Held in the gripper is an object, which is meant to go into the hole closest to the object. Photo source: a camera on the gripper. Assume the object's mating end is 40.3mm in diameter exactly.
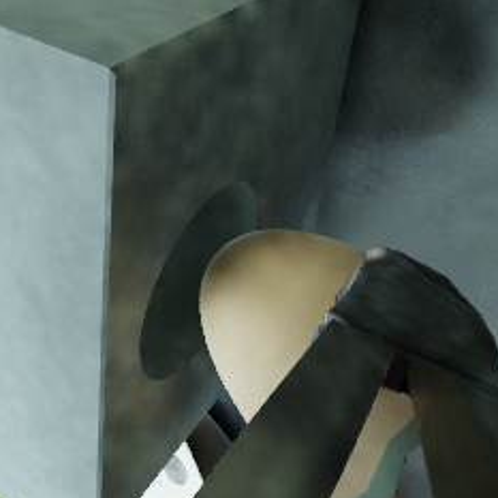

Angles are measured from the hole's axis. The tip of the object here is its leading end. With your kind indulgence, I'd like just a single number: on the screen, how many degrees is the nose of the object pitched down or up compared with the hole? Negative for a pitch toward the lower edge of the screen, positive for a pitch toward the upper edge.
+15°
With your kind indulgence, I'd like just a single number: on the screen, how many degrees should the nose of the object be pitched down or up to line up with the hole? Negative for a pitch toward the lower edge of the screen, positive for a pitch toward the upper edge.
-15°
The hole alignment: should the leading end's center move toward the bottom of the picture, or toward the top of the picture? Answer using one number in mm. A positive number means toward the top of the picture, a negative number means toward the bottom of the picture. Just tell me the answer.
-5.3
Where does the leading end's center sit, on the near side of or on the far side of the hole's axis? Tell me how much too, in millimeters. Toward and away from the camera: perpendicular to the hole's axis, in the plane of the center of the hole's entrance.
Near side, 4.9 mm
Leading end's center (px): (218, 255)
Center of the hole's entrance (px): (204, 279)
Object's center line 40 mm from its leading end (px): (379, 391)
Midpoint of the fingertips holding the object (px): (353, 338)
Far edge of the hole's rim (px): (235, 291)
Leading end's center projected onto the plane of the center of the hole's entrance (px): (208, 251)
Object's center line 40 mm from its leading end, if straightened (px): (407, 340)
